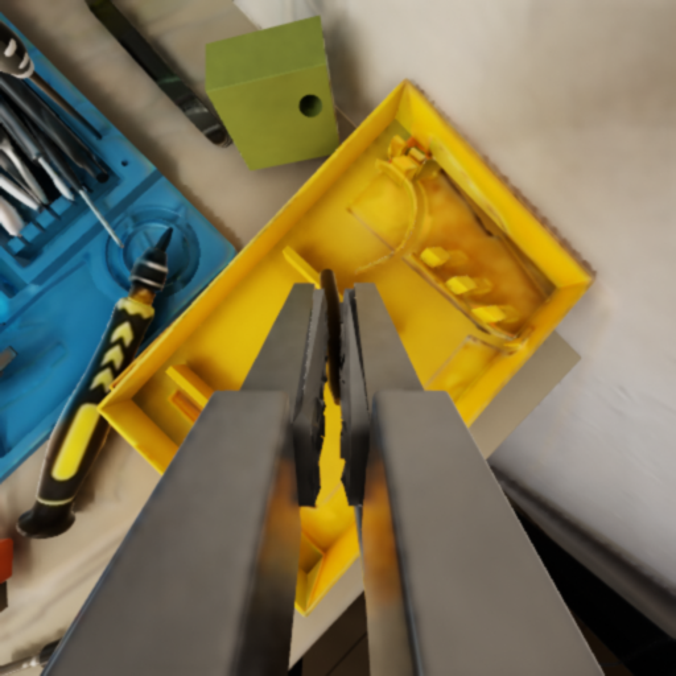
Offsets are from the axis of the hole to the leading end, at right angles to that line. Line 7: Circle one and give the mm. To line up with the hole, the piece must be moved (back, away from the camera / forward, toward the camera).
Back, away from the camera, 3.0 mm

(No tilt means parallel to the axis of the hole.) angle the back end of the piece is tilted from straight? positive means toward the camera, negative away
+26°
